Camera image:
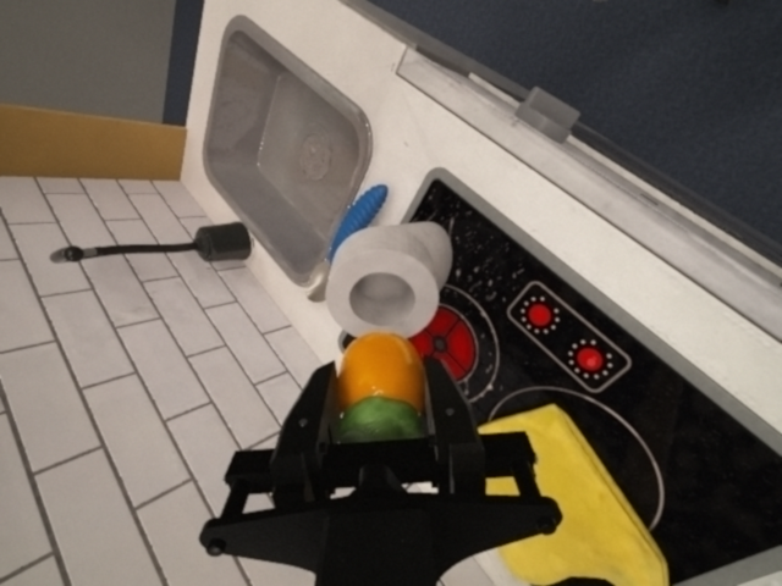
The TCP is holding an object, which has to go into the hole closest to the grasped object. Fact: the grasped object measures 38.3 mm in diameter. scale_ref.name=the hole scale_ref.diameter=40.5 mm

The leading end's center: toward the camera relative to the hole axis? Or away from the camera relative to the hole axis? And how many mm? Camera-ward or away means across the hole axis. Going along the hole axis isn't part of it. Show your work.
Leading end at (381, 350), hole at (382, 300)
Gap along the axis ≈ 56.3 mm
Pushed straight in, it lands at (383, 286)
Its miss has a component of 13.8 px toward the camera
Scale that way ≈ 1.37 px/mm
Offset = 13.8 / 1.37 = 10.1 mm
=> toward, 10.1 mm
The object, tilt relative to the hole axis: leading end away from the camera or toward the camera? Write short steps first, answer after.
If it were straight, the object would be seen about 42° from end-on
It's seen about 50° from end-on
Its rear end leans 50 - 42 = 8° away from the camera, so its leading end points toward the camera
=> toward
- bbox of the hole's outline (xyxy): [348, 272, 415, 326]
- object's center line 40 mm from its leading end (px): (381, 427)
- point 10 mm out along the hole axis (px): (381, 309)
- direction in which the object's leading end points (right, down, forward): [-0.01, -0.67, 0.74]
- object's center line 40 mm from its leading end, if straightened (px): (379, 419)
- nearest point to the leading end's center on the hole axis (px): (379, 365)
